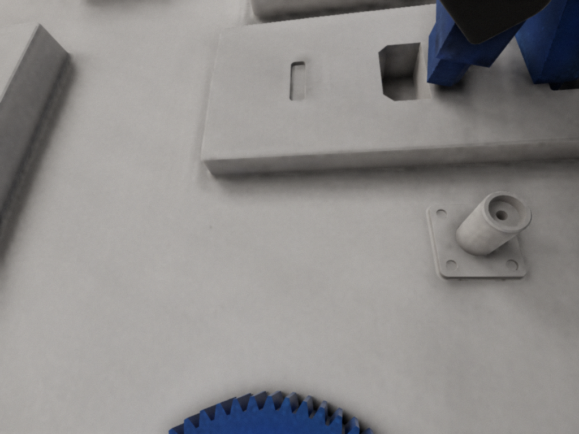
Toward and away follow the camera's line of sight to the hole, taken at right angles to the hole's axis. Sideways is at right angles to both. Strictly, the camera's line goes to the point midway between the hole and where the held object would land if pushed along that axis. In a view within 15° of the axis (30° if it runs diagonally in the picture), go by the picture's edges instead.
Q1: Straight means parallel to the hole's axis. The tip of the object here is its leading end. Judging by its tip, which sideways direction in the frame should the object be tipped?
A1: Right

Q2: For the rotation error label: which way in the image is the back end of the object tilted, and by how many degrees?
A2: Right, 11°

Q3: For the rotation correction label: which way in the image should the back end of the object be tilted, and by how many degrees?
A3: Left, 11°

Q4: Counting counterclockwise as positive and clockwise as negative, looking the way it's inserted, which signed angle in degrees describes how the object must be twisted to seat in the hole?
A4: 10°

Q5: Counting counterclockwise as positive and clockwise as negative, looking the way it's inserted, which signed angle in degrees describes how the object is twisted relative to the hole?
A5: -10°

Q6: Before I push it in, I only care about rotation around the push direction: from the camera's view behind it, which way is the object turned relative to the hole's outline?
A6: Clockwise

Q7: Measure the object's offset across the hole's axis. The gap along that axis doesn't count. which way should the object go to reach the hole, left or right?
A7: left

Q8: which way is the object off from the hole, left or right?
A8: right

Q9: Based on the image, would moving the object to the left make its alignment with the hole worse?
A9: No
